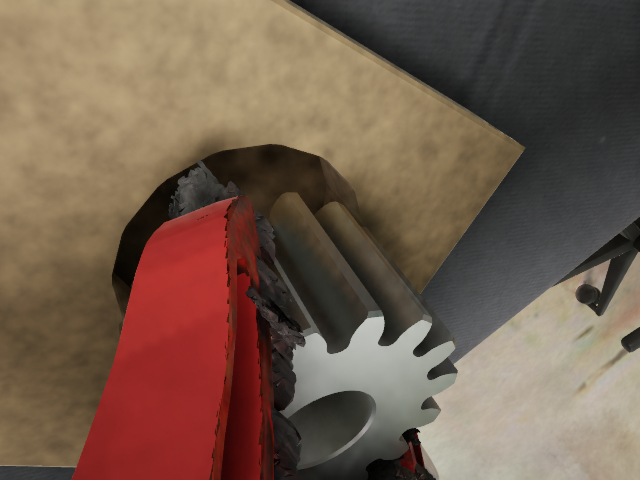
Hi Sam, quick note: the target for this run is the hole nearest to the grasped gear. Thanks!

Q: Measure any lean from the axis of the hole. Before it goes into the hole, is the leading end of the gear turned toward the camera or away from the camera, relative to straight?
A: toward

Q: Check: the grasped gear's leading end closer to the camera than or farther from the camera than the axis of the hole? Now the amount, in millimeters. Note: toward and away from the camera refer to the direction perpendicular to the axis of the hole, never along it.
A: Farther, 2.1 mm

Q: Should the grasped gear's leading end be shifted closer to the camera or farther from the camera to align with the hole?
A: Closer
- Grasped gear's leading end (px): (256, 302)
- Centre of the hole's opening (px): (247, 262)
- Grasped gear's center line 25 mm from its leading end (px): (322, 430)
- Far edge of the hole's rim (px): (288, 338)
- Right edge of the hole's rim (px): (358, 201)
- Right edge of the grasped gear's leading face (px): (371, 239)
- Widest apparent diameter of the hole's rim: 263 px
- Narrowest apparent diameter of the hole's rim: 197 px
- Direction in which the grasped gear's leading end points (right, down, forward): [-0.42, -0.60, 0.68]
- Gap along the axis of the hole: 7.0 mm
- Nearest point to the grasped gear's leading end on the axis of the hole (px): (261, 288)
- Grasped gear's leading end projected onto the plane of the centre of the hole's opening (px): (241, 276)
